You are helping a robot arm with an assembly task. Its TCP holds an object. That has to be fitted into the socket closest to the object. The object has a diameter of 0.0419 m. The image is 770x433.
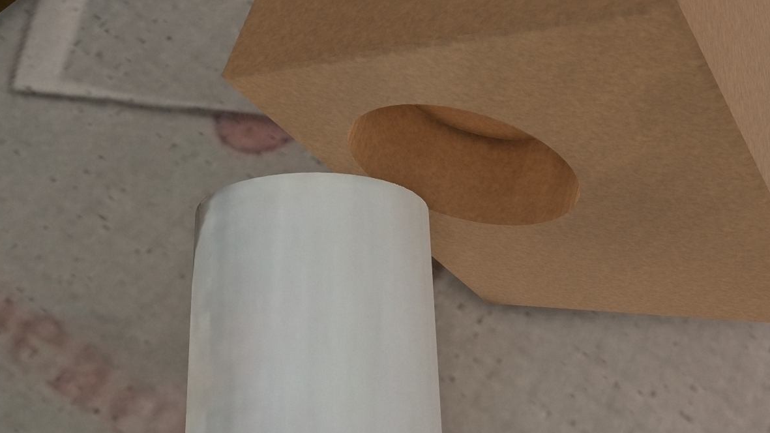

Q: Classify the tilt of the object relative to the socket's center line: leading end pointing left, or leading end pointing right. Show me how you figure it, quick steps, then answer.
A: Leading end at [313, 217]
30 mm back along its center line: [314, 383]
If it were straight, that would be at [256, 374]
The difference has a component of 57.6 px right
At about 5.92 px/mm, that's 57.6 / 5.92 = 9.7 mm
Its tail end leans asin(9.7 / 30) = 19° that way, so its leading end points left
Answer: Left
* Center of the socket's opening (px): [460, 170]
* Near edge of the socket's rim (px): [487, 116]
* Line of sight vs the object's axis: 70°
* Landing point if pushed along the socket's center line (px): [342, 135]
